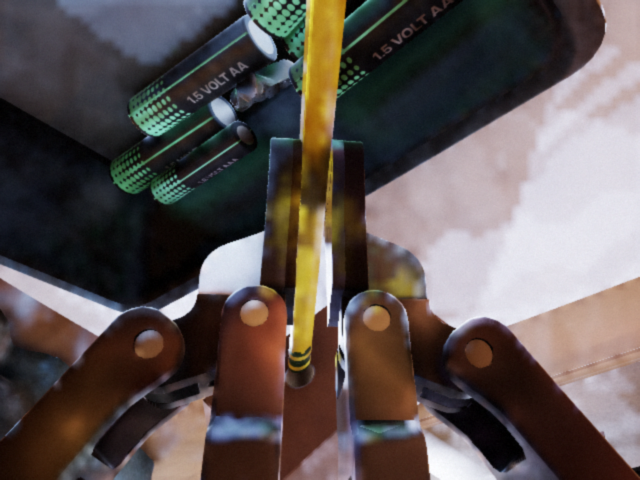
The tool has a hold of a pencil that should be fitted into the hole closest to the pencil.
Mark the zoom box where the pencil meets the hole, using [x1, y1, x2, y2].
[240, 290, 340, 390]
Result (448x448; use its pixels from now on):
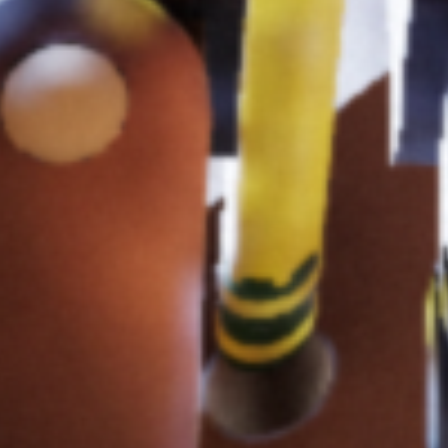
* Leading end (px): [268, 340]
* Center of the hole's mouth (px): [268, 379]
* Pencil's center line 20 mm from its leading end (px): [278, 200]
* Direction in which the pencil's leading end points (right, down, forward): [-0.06, 0.66, 0.75]
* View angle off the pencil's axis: 30 degrees
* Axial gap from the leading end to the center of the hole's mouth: 2.6 mm
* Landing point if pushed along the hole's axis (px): [267, 358]
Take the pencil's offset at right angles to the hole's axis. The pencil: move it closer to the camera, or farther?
Closer
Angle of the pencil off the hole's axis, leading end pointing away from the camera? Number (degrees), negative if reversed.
+3
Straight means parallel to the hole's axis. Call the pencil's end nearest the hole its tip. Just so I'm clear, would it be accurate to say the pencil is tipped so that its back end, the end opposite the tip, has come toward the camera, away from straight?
Yes
